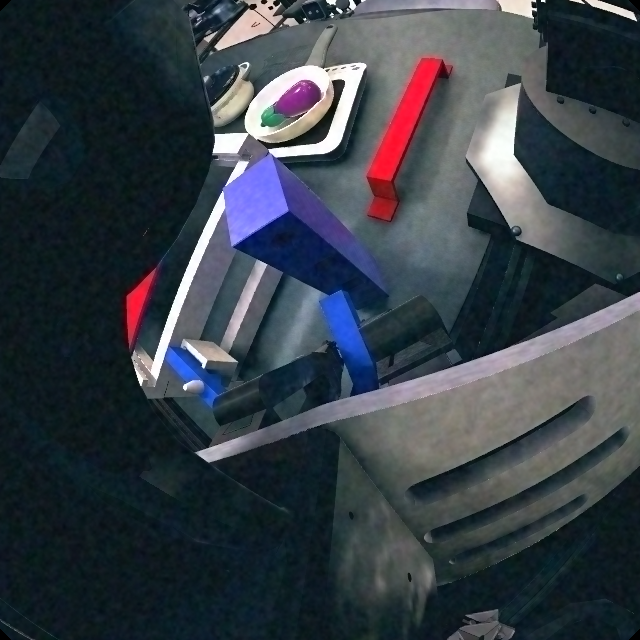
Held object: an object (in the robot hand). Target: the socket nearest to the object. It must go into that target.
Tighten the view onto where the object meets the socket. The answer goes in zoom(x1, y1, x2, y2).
zoom(230, 250, 430, 450)
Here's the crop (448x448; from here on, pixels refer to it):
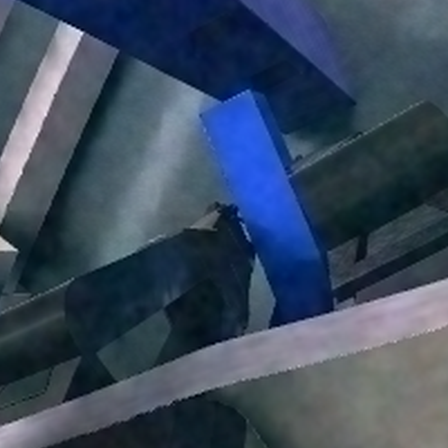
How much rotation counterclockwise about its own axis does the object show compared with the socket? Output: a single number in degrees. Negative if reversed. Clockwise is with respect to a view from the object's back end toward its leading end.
-3
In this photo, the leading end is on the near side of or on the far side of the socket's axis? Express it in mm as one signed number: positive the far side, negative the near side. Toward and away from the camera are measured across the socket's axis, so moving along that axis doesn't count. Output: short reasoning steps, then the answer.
Leading end at (231, 103), socket at (211, 37)
Gap along the axis ≈ 24.0 mm
Pushed straight in, it lands at (204, 20)
Its miss has a component of 18.4 px to the near side
Scale that way ≈ 1.76 px/mm
Offset = 18.4 / 1.76 = 10.5 mm
Answer: -10.5
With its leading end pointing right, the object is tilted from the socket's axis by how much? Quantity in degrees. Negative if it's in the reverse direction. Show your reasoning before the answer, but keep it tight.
Leading end at (231, 103)
50 mm back along its center line: (312, 296)
If it were straight, that would be at (295, 303)
The difference has a component of 18.9 px right
At about 4.36 px/mm, that's 18.9 / 4.36 = 4.3 mm
Its back end leans asin(4.3 / 50) = 5° that way, so its leading end points left
Answer: -5
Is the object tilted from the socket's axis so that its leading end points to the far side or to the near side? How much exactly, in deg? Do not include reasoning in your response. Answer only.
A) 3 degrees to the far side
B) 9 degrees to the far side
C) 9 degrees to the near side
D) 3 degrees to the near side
C
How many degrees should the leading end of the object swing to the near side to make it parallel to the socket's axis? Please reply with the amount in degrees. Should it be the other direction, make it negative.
-9
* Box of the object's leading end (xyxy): [198, 88, 264, 117]
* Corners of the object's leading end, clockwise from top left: (198, 114), (250, 88), (264, 93), (215, 117)
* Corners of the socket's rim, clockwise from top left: (169, 43), (226, 13), (250, 32), (197, 59)
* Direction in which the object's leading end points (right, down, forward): [-0.38, -0.91, 0.16]
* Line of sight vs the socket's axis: 63 degrees
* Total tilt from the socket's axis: 10 degrees
